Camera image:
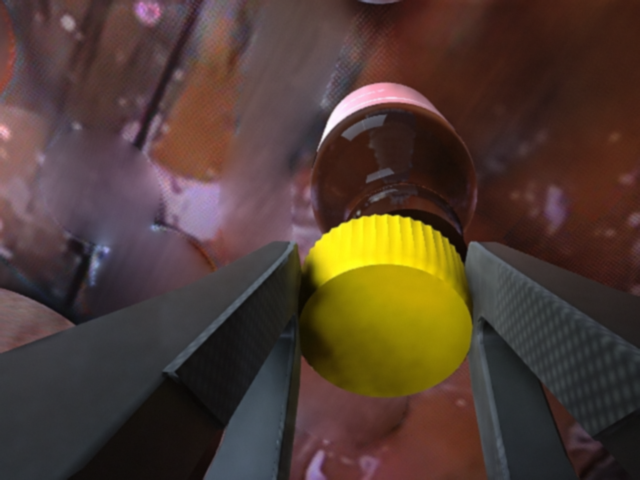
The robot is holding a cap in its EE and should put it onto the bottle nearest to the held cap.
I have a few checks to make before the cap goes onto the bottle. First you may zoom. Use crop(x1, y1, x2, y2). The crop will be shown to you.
crop(210, 160, 500, 450)
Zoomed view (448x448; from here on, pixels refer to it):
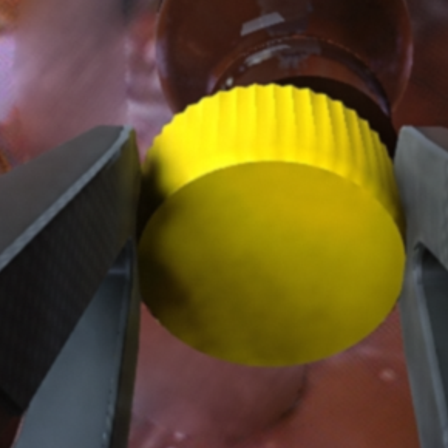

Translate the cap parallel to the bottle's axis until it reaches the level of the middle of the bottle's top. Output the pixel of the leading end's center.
[262, 167]

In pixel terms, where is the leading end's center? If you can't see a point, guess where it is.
[265, 195]

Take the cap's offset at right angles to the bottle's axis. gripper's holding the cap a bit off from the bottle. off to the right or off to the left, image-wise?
to the left

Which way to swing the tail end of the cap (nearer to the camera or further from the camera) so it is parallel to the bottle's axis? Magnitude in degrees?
nearer, 10 deg

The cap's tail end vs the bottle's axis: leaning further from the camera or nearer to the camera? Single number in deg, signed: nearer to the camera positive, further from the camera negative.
-10

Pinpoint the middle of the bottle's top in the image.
[303, 167]

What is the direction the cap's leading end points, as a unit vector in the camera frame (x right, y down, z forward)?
[0.07, -0.52, 0.85]

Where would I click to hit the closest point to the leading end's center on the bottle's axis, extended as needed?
[308, 195]

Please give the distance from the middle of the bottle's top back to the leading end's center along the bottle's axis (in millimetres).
8.5 mm
